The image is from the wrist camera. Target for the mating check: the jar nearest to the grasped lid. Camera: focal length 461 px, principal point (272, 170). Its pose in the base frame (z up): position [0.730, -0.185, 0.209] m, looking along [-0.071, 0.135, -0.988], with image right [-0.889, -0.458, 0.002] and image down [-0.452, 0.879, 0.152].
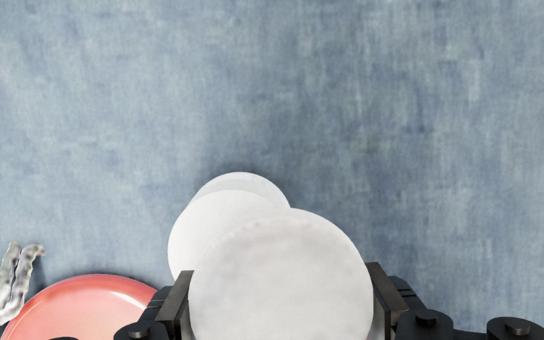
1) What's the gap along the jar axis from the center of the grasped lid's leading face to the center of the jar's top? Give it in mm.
33.2 mm
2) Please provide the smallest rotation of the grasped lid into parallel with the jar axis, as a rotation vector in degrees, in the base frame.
[1, 1, 0]
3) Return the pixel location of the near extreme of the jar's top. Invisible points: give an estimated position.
(238, 189)
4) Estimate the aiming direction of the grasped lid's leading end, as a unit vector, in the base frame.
[0.01, -0.02, -1.00]
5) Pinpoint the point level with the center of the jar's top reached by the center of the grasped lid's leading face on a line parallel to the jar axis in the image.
(278, 254)
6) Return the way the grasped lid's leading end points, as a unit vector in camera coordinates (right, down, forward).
[0.00, -0.18, 0.98]
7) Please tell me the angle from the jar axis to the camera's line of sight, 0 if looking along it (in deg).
20
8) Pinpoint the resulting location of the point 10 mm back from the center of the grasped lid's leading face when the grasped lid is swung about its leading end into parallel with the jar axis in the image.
(281, 306)
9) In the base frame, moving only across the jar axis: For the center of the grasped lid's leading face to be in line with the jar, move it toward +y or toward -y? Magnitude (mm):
7.6 mm +y
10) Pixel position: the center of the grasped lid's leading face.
(280, 291)
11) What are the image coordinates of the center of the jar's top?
(232, 253)
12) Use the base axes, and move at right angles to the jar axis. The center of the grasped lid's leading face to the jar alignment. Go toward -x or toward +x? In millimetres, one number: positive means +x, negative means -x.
15.1
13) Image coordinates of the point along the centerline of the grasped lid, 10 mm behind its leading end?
(281, 306)
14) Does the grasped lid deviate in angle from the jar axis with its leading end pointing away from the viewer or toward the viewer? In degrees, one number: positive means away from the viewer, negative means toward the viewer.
-1
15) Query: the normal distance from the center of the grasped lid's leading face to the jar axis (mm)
16.9
